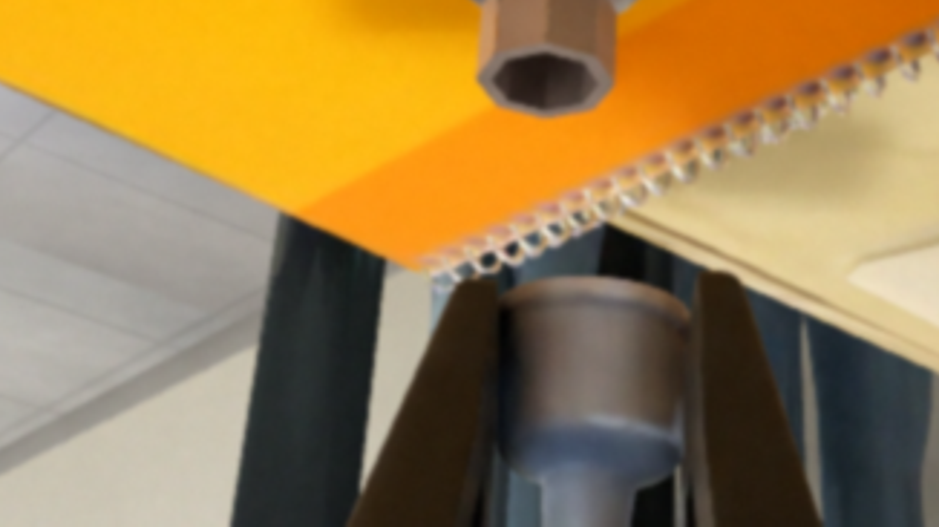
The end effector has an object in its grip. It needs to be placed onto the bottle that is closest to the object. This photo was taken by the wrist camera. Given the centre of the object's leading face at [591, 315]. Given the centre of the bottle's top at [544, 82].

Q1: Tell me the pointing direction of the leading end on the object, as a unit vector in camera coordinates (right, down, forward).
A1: [0.08, -0.85, 0.52]
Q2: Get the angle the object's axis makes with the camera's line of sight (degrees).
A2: 66
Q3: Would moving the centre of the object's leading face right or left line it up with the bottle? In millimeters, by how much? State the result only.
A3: 5.0 mm left
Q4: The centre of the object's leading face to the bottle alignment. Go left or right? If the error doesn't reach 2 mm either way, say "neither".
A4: left
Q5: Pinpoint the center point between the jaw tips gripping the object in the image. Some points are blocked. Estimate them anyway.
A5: [594, 309]
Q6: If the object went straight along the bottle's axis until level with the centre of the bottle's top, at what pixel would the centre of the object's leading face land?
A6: [598, 98]
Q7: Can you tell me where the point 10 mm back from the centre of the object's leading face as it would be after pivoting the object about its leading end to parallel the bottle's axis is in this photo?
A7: [587, 426]
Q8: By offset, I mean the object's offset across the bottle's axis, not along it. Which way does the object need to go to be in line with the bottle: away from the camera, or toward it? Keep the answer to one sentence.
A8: It needs to go toward the camera.
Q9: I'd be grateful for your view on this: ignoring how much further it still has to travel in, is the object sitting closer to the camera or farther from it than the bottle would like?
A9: farther
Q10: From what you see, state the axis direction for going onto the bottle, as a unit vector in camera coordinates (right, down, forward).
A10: [0.08, -0.85, 0.52]
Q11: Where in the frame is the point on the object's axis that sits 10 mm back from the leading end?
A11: [587, 426]
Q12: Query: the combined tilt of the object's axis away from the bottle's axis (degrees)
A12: 0
